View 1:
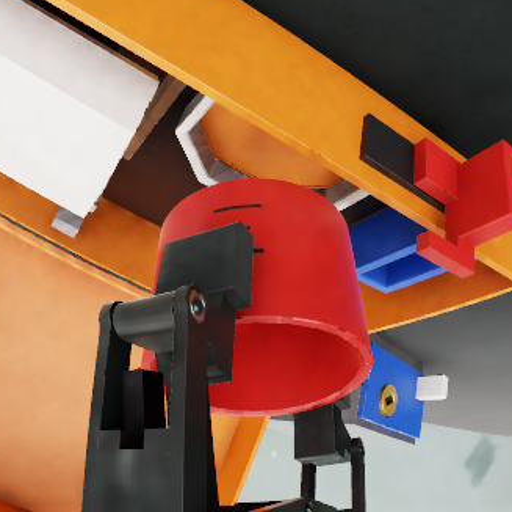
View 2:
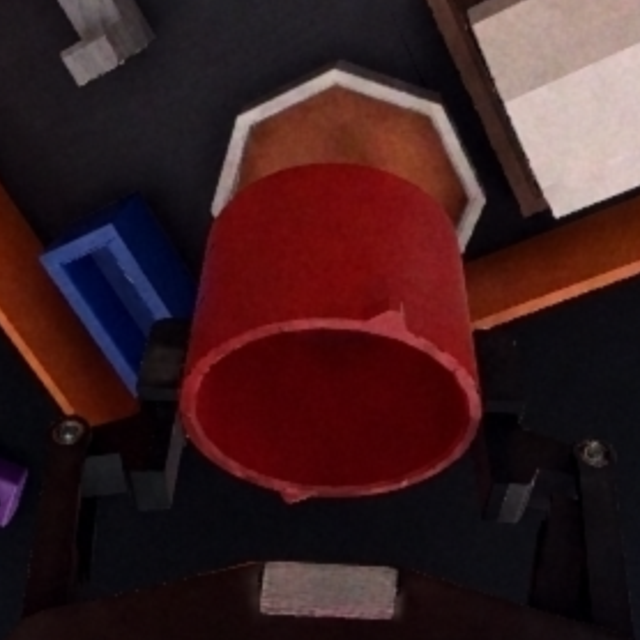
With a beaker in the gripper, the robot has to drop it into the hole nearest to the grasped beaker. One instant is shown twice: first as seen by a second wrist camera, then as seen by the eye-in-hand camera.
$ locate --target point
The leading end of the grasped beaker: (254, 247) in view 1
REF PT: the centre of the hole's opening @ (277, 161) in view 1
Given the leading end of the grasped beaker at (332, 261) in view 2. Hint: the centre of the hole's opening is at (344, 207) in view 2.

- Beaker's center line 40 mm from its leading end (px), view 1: (257, 370)
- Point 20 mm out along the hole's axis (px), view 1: (265, 212)
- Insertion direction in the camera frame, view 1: [0.22, -0.74, 0.63]
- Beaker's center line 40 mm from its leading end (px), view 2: (329, 410)
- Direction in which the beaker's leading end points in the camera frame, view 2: [0.03, -0.69, 0.72]
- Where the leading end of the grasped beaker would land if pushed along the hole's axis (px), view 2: (345, 205)
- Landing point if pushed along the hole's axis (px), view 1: (276, 161)
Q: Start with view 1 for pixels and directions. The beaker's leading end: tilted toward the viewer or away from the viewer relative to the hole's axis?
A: Away
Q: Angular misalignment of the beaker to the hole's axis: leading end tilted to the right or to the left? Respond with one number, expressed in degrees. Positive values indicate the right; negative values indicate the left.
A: -12
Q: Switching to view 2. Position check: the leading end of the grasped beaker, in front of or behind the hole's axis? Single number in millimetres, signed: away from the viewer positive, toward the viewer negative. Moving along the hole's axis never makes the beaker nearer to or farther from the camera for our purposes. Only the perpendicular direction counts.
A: -0.5
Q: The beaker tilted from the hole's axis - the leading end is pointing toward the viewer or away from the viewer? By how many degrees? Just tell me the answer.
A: Toward, 17°
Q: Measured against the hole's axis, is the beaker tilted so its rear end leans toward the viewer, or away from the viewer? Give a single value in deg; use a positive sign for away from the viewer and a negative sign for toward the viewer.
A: 17
